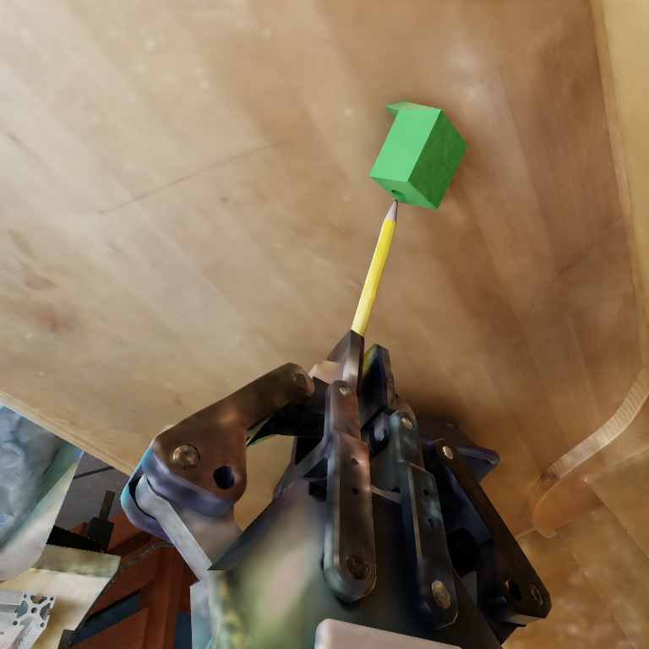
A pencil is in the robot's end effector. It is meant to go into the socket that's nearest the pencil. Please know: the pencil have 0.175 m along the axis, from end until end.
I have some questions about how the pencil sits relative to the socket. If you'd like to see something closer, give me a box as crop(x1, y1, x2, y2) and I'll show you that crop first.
crop(360, 170, 460, 270)
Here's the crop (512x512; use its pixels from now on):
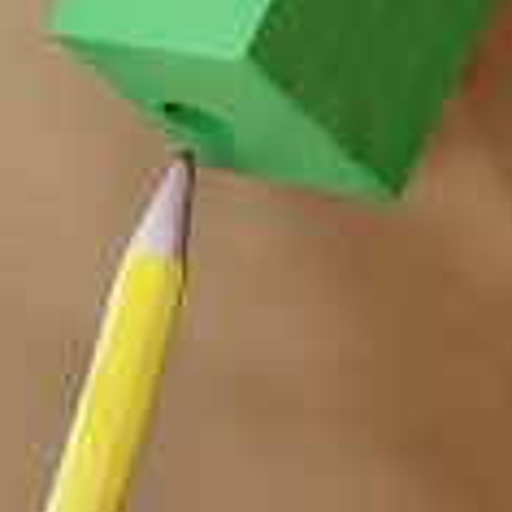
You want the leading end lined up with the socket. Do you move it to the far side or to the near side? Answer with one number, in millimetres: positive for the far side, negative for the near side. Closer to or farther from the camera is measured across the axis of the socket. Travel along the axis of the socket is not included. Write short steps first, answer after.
Leading end at (187, 154), socket at (197, 121)
Gap along the axis ≈ 2.2 mm
Pushed straight in, it lands at (196, 135)
Its miss has a component of 13.3 px to the far side
Scale that way ≈ 2.59 px/mm
Offset = 13.3 / 2.59 = 5.1 mm
Answer: -5.1
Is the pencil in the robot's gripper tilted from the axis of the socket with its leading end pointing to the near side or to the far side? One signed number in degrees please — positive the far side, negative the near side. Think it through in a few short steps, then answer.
If it were straight, the pencil would be seen about 76° from end-on
It's seen about 51° from end-on
Its back end leans 76 - 51 = 25° to the near side, so its leading end points to the far side
Answer: +25
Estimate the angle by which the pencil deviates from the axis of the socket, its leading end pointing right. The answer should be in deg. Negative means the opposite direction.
-7
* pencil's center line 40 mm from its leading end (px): (93, 461)
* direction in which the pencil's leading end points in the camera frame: [0.30, -0.89, 0.33]
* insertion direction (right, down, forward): [0.42, -0.90, -0.10]
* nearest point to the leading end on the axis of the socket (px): (188, 140)
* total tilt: 26°
